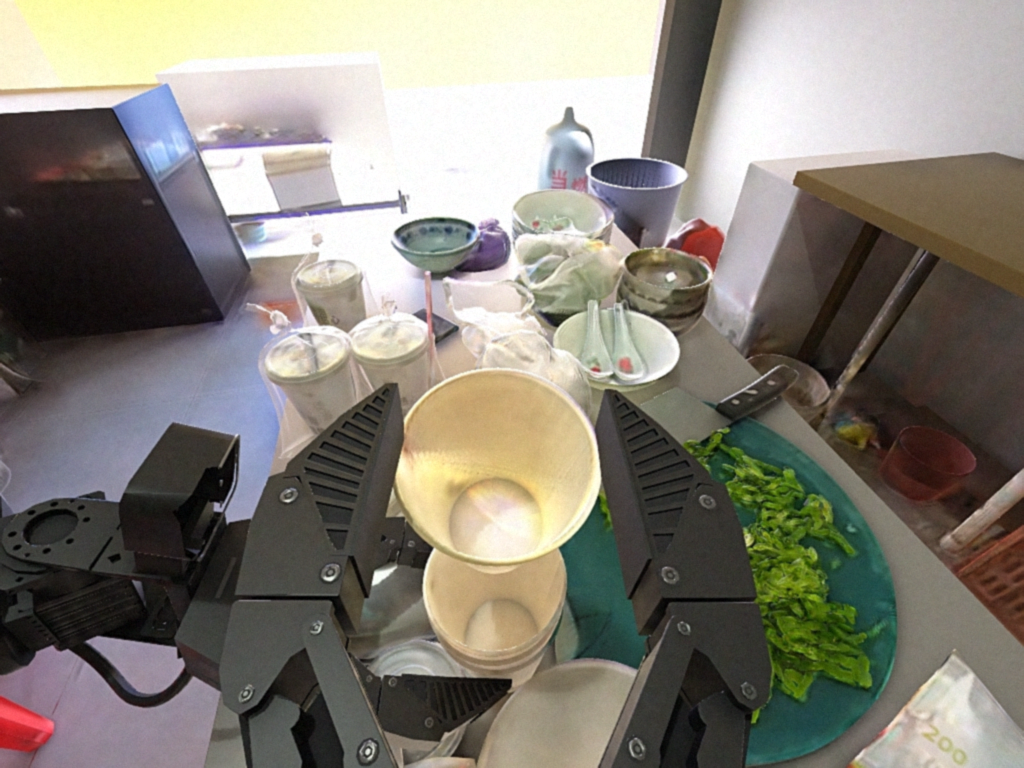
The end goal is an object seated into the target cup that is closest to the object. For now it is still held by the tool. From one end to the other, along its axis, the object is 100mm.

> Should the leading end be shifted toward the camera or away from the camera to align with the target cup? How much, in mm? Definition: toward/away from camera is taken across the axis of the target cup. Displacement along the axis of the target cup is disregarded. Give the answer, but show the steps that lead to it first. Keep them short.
Leading end at x=495, y=524, target cup at x=494, y=575
Gap along the axis ≈ 16.8 mm
Pushed straight in, it lands at x=496, y=539
Its miss has a component of 35.1 px away from the camera
Scale that way ≈ 1.66 px/mm
Offset = 35.1 / 1.66 = 21.1 mm
Answer: toward, 21.1 mm
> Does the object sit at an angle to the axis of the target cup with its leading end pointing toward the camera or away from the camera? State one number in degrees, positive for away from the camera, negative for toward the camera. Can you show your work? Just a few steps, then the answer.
Leading end at x=495, y=524
50 mm back along its center line: x=496, y=495
If it were straight, that would be at x=491, y=470
The difference has a component of 23.8 px toward the camera
At about 1.73 px/mm, that's 23.8 / 1.73 = 13.8 mm
Its top leans asin(13.8 / 50) = 16° that way, so its leading end points away from the camera
Answer: 16
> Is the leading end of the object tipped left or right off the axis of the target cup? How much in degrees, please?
left, 1°
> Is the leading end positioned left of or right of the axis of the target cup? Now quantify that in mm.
right, 2.7 mm
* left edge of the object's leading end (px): x=448, y=529
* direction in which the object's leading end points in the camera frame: [-0.04, 0.53, 0.85]
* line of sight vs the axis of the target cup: 25°
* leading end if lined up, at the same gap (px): x=493, y=560
